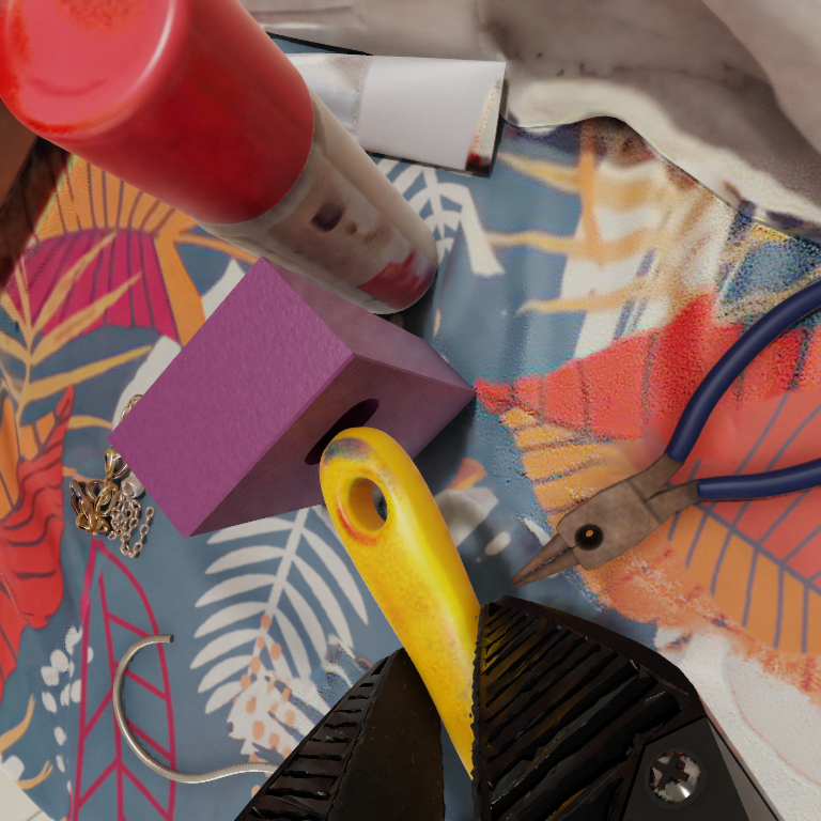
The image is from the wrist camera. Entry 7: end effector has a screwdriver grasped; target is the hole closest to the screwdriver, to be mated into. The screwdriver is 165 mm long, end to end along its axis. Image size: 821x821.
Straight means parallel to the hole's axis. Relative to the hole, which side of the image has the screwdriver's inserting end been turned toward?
Right
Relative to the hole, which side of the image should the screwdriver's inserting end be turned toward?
Left
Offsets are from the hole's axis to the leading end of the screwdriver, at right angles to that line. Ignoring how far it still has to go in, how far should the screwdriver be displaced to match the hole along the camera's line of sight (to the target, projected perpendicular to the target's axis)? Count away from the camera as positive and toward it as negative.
+10.2 mm
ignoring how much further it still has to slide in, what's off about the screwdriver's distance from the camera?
it's too close
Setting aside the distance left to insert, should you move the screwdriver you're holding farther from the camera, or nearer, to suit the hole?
Farther
